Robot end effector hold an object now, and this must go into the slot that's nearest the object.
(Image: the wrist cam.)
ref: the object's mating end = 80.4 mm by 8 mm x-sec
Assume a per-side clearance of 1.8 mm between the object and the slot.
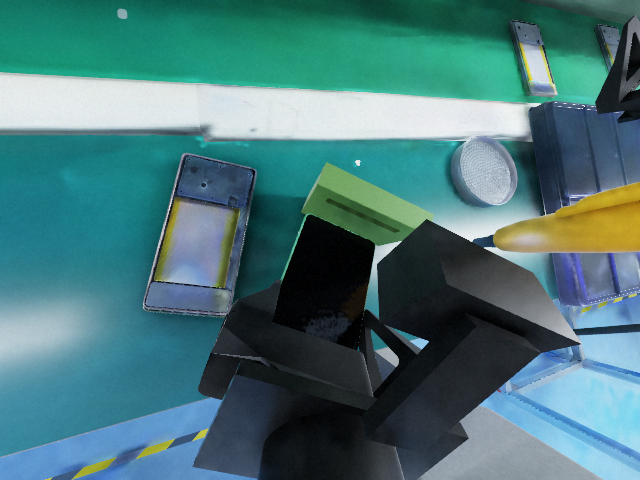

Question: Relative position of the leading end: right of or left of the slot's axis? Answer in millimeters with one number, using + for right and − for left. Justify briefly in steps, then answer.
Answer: Leading end at (341, 228), slot at (363, 216)
Gap along the axis ≈ 19.2 mm
Pushed straight in, it lands at (347, 212)
Its miss has a component of 16.5 px left
Scale that way ≈ 0.96 px/mm
Offset = 16.5 / 0.96 = 17.2 mm
=> -17.2
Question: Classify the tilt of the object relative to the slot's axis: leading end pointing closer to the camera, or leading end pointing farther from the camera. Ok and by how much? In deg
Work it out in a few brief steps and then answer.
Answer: If it were straight, the object would be seen about 73° from end-on
It's seen about 58° from end-on
Its tail end leans 73 - 58 = 15° closer to the camera, so its leading end points farther from the camera
=> 15 deg farther
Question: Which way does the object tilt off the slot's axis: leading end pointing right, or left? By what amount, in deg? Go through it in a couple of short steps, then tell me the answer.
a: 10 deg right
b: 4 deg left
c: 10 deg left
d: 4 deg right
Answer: Leading end at (341, 228)
50 mm back along its center line: (329, 273)
If it were straight, that would be at (325, 274)
The difference has a component of 4.0 px right
At about 1.05 px/mm, that's 4.0 / 1.05 = 3.8 mm
Its tail end leans asin(3.8 / 50) = 4° that way, so its leading end points left
=> b
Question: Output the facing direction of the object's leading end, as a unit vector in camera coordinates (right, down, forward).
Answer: [0.27, -0.85, 0.46]
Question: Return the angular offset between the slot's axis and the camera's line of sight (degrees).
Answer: 68
